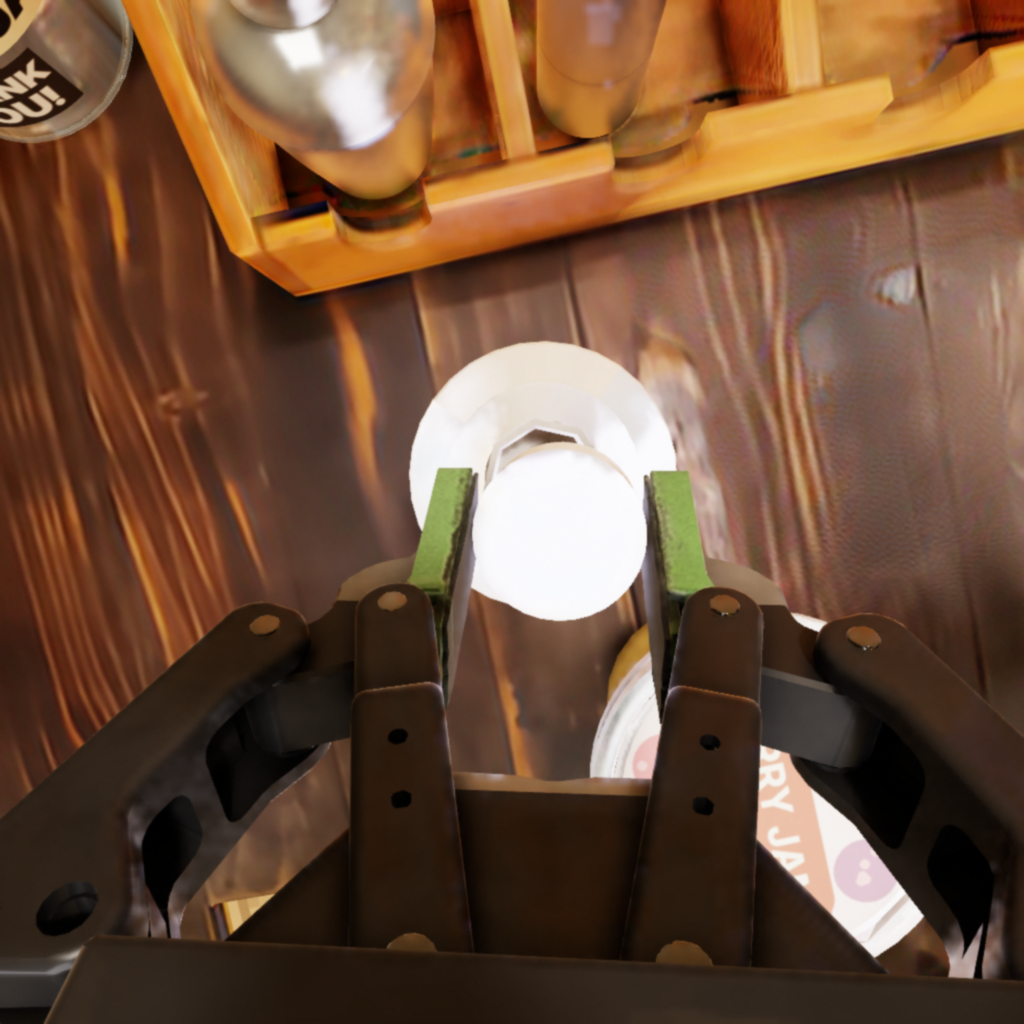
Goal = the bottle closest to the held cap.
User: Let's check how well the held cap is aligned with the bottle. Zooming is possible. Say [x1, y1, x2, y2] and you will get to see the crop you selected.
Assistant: [370, 350, 700, 680]
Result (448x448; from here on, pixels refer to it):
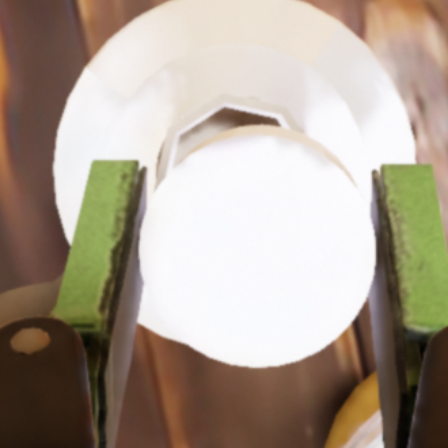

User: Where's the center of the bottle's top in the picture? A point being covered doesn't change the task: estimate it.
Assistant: (237, 177)

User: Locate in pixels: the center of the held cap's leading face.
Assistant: (260, 230)

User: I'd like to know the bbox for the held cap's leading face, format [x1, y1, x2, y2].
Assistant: [155, 125, 366, 332]

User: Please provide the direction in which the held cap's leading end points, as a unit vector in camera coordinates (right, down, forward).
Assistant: [0.09, -0.16, 0.98]

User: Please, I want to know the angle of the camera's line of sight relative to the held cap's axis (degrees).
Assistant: 10.0 degrees

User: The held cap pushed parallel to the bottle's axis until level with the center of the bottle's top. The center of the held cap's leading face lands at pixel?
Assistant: (258, 227)

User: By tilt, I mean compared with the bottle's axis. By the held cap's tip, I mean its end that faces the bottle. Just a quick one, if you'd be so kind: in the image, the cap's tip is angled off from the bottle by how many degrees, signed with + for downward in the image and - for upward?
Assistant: -5.9°

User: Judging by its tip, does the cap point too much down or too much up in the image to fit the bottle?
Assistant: up

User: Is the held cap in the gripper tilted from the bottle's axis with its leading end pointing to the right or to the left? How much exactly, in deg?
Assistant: right, 3.4 degrees

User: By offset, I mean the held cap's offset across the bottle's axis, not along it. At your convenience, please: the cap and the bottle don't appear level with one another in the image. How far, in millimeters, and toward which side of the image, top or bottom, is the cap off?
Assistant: Toward the bottom, 8.1 mm

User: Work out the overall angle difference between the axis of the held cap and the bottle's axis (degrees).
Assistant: 6.8 degrees
